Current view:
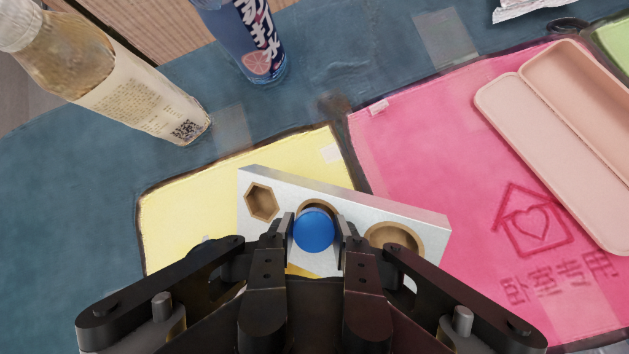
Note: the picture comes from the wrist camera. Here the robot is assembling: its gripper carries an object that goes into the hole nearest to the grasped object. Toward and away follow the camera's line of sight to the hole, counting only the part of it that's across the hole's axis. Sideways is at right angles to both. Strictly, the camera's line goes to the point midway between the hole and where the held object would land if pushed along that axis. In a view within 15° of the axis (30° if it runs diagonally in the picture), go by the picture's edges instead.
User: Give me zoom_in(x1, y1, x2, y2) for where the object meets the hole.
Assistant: zoom_in(280, 170, 380, 270)
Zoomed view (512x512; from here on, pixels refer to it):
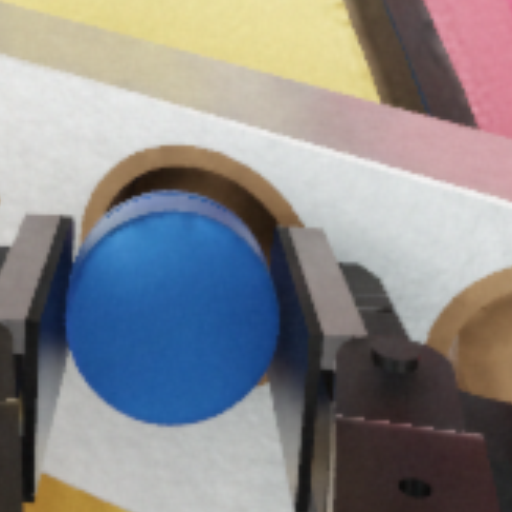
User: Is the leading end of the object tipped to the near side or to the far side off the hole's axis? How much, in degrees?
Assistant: far side, 27.3°
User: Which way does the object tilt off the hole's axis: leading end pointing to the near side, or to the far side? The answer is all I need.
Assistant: far side
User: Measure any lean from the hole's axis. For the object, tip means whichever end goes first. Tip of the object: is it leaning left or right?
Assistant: Left.
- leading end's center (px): (170, 290)
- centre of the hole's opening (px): (195, 270)
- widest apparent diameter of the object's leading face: 202 px
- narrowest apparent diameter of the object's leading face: 198 px
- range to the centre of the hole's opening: 16.9 cm
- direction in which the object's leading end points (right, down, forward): [-0.01, 0.01, 1.00]
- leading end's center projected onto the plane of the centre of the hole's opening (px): (192, 266)
